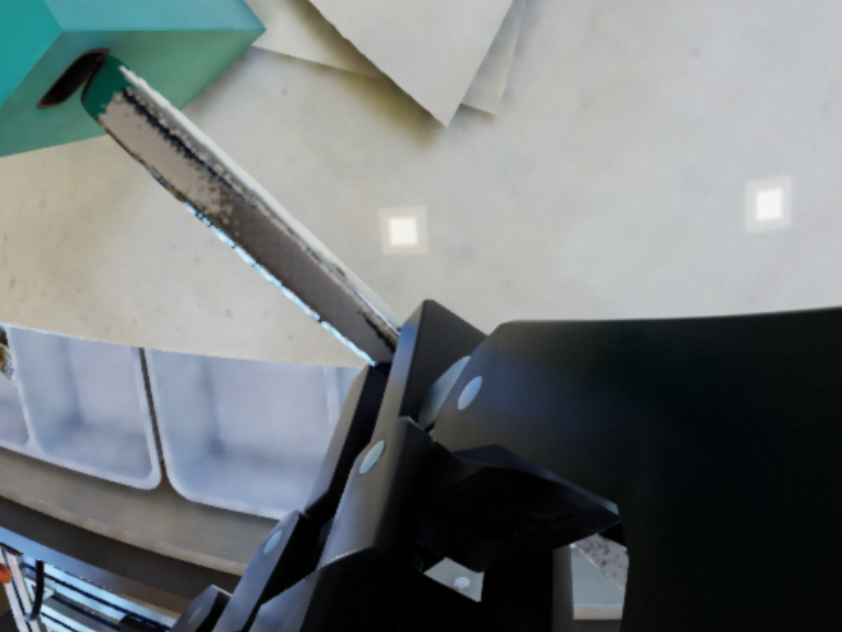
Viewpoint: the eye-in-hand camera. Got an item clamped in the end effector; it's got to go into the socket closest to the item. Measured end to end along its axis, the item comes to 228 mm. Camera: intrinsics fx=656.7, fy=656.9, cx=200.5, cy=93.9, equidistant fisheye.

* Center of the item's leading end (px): (92, 76)
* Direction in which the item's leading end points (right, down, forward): [-0.67, -0.56, 0.48]
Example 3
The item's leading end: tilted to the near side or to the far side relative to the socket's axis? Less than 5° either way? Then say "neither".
Far side
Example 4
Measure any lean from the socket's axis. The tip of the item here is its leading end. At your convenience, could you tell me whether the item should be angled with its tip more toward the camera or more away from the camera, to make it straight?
Toward
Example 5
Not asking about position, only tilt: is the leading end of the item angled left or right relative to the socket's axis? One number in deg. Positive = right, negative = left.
-11
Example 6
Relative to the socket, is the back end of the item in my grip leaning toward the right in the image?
Yes
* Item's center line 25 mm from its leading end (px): (163, 142)
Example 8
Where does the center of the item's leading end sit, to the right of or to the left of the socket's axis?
Right
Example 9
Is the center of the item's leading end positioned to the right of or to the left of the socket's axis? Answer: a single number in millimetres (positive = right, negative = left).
+4
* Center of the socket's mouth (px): (72, 79)
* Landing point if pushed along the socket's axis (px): (87, 69)
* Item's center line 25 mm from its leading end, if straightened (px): (151, 166)
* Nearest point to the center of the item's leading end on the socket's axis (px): (77, 86)
